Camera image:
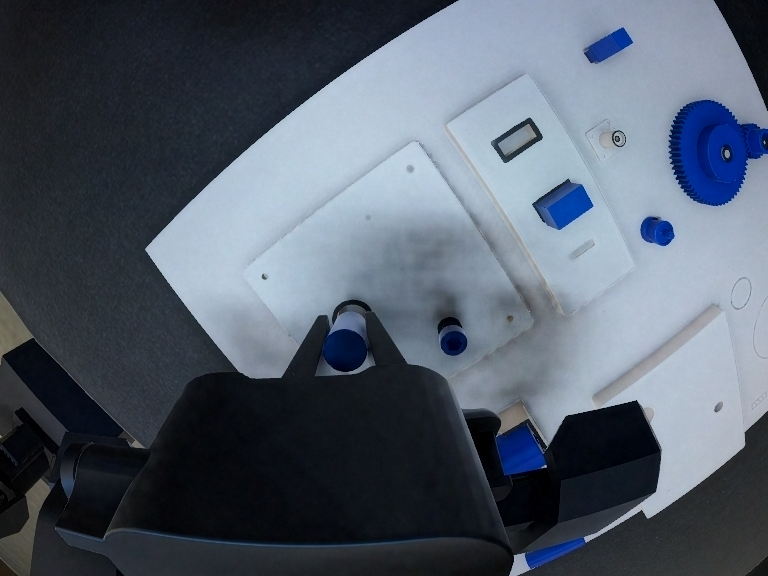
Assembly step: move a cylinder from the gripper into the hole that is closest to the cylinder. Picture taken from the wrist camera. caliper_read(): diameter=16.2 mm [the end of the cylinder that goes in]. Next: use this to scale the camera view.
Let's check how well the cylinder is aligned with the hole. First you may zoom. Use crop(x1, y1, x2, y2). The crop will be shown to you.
crop(290, 290, 440, 440)
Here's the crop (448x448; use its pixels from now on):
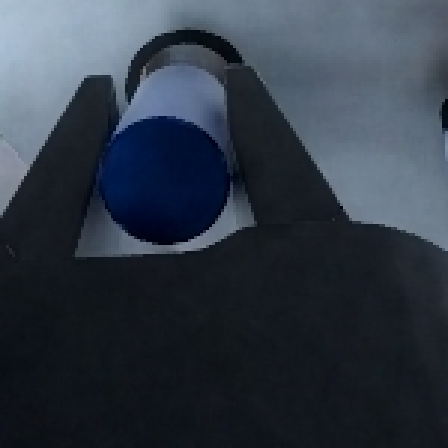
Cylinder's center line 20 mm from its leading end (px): (175, 135)

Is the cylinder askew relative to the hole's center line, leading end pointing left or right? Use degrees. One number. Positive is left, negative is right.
1

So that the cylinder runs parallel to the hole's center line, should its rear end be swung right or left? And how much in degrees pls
Left, 1 deg

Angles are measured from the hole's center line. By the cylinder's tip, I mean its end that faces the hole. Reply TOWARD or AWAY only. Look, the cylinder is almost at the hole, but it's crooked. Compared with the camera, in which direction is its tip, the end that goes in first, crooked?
AWAY

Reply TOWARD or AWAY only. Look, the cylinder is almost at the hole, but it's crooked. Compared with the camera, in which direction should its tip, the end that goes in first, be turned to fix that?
TOWARD
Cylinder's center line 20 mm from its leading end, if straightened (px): (164, 163)
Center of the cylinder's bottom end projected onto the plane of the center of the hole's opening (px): (187, 92)
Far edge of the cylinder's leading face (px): (166, 158)
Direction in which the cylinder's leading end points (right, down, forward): [-0.04, -0.07, 1.00]
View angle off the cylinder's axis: 10 deg
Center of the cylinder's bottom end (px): (181, 112)
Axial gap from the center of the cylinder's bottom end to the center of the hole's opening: 8.9 mm
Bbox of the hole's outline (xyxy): [139, 43, 238, 137]
